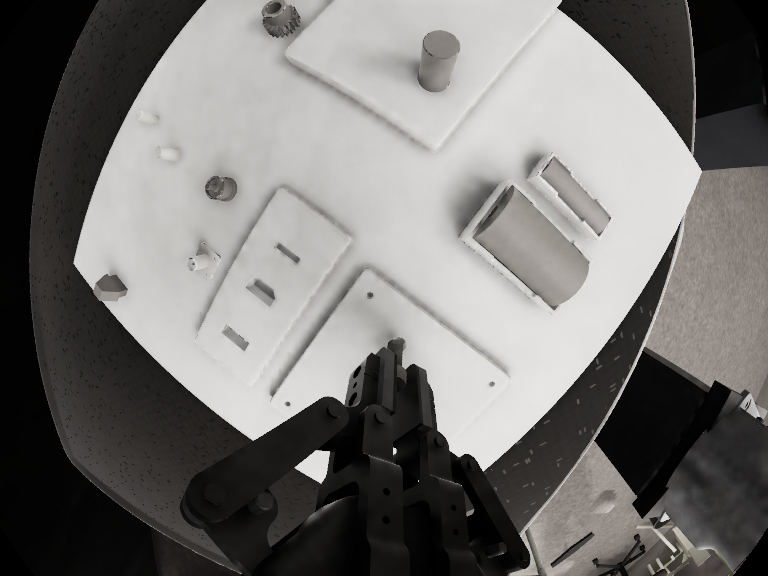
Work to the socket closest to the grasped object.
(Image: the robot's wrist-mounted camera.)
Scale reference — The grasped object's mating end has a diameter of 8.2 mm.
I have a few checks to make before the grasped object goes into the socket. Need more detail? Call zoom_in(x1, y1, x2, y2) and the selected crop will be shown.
zoom_in(350, 280, 450, 380)
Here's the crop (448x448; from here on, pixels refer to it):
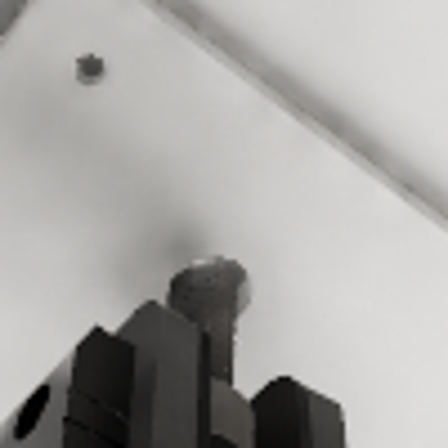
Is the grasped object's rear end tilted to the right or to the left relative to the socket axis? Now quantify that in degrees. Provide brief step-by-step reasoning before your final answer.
Leading end at (202, 288)
10 mm back along its center line: (198, 347)
If it were straight, that would be at (201, 321)
The difference has a component of 1.5 px to the left
At about 8.82 px/mm, that's 1.5 / 8.82 = 0.2 mm
Its rear end leans asin(0.2 / 10) = 1° that way, so its leading end points to the right
Final answer: left, 1°
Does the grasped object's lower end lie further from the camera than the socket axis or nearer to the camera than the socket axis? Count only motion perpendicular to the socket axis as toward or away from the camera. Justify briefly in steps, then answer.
Leading end at (202, 288), socket at (215, 290)
Gap along the axis ≈ 6.1 mm
Pushed straight in, it lands at (203, 270)
Its miss has a component of 20.0 px nearer to the camera
Scale that way ≈ 7.46 px/mm
Offset = 20.0 / 7.46 = 2.7 mm
Final answer: nearer
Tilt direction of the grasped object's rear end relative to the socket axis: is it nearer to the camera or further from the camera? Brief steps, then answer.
If it were straight, the grasped object would be seen about 22° from end-on
It's seen about 43° from end-on
Its rear end leans 43 - 22 = 21° further from the camera, so its leading end points nearer to the camera
Final answer: further
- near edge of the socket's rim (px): (216, 256)
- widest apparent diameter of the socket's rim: 72 px
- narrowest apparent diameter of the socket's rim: 66 px
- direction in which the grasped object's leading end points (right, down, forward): [0.07, -0.54, 0.84]
